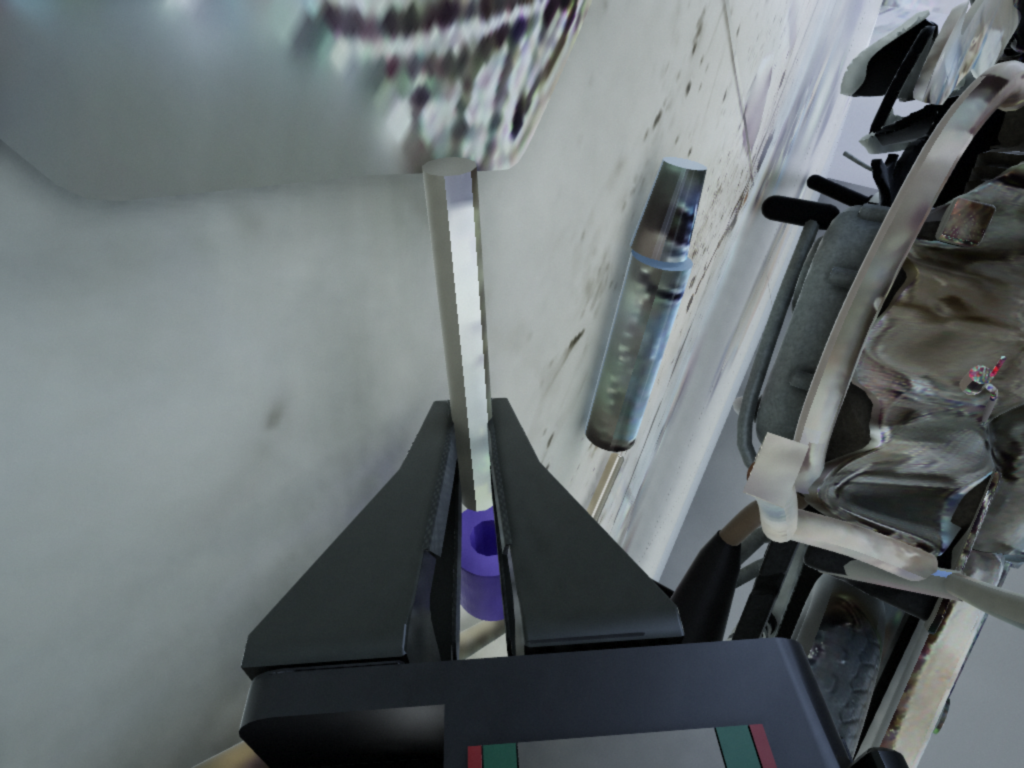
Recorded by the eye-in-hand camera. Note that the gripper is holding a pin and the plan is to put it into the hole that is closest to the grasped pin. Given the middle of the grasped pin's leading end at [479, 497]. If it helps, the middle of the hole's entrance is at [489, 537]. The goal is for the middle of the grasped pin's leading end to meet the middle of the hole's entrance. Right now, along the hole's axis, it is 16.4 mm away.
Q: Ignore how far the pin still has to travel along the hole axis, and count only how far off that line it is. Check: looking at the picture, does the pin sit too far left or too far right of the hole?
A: Too far left

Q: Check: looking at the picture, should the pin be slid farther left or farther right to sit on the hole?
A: Farther right

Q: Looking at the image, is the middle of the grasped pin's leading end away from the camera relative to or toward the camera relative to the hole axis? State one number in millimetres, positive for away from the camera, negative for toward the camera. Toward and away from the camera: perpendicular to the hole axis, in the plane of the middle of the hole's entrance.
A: +2.5

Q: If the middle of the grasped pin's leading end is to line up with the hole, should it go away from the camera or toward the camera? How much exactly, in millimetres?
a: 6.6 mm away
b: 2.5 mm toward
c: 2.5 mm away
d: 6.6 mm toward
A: b

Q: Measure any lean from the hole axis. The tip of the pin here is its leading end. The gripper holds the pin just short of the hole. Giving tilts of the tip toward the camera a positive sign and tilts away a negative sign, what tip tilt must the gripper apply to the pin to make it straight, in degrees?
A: -8°

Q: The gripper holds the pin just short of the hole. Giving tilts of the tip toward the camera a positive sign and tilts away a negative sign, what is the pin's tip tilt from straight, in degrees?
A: +8°
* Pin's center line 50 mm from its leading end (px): [464, 333]
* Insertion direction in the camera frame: [0.00, 0.69, 0.73]
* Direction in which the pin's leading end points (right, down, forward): [0.03, 0.78, 0.63]
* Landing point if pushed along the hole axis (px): [481, 530]
